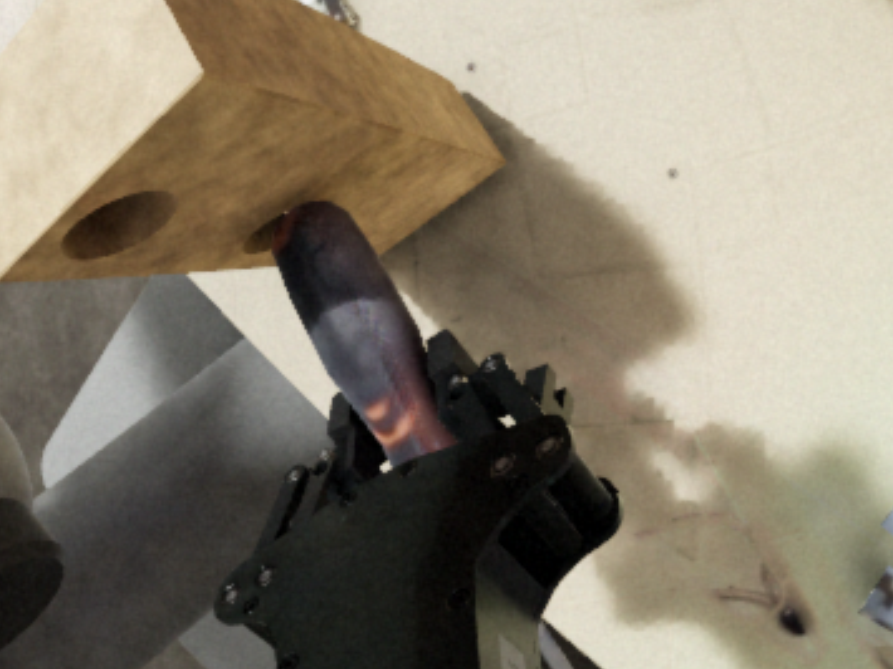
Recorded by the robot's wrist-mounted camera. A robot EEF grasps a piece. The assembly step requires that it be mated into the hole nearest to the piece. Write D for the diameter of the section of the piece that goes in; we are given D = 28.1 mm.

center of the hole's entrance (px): [285, 228]
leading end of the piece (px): [297, 210]
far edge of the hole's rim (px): [292, 240]
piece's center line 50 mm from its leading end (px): [380, 358]
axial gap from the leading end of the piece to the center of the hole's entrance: 0.9 mm
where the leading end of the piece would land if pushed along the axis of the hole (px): [295, 207]
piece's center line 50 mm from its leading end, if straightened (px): [381, 358]

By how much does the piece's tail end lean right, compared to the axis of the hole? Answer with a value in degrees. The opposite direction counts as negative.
-1

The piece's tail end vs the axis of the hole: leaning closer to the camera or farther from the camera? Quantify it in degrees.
closer, 1 deg

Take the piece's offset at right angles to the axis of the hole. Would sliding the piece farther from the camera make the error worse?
No

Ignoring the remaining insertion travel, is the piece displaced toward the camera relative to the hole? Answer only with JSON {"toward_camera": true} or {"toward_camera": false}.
{"toward_camera": true}
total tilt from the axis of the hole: 1 deg
